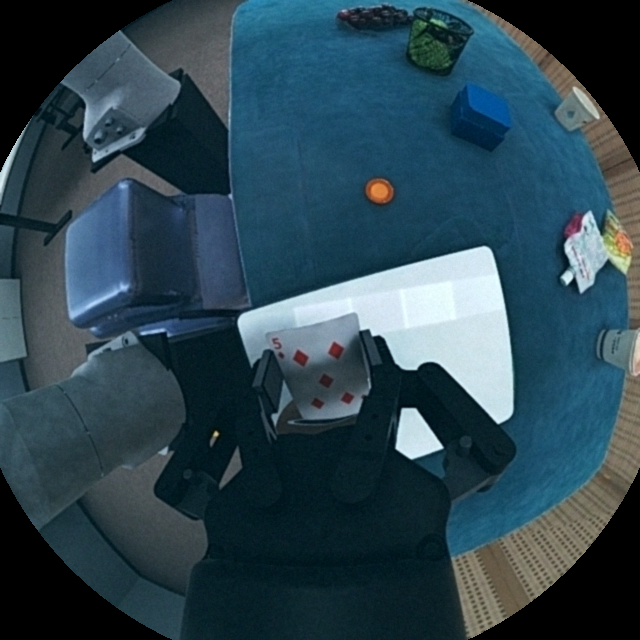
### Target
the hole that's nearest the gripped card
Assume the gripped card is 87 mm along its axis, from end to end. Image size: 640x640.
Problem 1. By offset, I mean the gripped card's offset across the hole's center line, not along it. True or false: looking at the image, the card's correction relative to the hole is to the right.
False

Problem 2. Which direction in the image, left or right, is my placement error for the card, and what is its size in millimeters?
Right, 8 mm

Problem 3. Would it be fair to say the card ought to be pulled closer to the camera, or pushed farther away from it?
pushed

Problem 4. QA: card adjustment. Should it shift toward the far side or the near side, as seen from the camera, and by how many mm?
Far side, 6 mm

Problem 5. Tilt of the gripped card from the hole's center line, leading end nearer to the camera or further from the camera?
Further

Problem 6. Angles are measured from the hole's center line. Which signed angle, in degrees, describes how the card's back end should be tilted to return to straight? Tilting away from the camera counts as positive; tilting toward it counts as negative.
+4°
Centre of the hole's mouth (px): x=327, y=419
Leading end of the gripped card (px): x=337, y=416
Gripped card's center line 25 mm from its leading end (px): x=331, y=396
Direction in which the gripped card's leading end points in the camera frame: [0.22, 0.84, 0.49]
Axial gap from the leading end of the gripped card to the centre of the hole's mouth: 8 mm
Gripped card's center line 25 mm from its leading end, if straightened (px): x=331, y=394
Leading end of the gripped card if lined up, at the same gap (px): x=325, y=414
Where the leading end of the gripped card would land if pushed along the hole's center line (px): x=339, y=422
